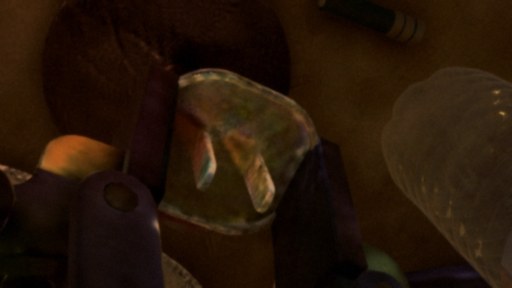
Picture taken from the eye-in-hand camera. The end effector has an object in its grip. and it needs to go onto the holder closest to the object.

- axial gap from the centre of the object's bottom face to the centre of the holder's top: 16.1 mm
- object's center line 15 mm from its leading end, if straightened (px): [237, 183]
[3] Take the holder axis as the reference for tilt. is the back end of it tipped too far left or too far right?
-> left
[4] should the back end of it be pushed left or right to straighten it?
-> right
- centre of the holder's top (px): [199, 181]
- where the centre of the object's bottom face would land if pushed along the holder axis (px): [215, 126]
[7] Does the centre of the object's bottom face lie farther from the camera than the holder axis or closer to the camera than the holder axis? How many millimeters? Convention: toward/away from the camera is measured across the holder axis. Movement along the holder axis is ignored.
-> closer, 13.1 mm
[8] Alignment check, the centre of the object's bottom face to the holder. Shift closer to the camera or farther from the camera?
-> farther
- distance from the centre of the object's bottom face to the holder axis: 15.3 mm
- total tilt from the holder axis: 2°
